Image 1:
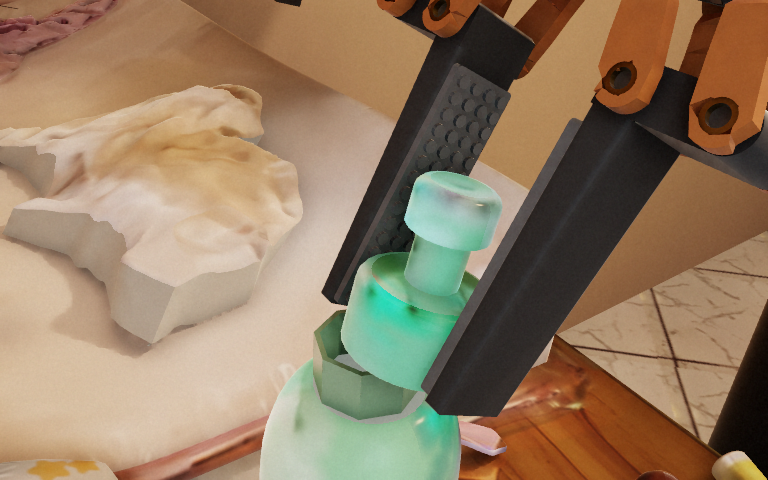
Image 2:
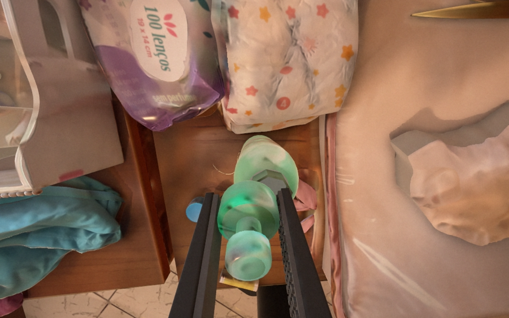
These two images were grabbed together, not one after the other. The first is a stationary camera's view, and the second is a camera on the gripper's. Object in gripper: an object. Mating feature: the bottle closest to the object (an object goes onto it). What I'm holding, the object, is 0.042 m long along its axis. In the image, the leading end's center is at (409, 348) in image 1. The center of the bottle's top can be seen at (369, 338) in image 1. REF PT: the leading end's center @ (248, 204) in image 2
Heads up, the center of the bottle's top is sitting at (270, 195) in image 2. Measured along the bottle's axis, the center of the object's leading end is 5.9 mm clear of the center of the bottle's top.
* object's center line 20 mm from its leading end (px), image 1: (433, 275)
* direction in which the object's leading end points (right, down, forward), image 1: [-0.25, 0.89, 0.39]
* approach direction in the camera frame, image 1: [-0.06, 0.86, 0.51]
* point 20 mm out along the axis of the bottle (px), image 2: (274, 209)
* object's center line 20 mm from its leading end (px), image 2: (248, 228)
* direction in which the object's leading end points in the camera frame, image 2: [-0.02, -0.40, 0.92]
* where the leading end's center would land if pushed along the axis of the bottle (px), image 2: (248, 200)
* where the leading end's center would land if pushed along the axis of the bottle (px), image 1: (407, 367)
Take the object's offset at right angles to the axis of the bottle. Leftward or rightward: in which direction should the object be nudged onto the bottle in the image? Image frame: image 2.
Rightward
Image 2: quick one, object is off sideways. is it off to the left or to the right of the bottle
to the left
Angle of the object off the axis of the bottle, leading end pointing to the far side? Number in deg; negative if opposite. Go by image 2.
-13
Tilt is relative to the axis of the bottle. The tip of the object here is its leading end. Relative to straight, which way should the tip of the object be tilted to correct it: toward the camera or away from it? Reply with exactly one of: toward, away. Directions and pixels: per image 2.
away
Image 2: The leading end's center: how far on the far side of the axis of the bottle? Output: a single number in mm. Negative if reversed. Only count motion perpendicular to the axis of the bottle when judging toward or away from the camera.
1.4
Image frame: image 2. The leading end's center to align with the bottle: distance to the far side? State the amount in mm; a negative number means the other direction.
-1.4
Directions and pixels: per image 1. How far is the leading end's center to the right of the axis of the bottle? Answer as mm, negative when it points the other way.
10.1
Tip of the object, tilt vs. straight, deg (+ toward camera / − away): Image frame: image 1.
8°
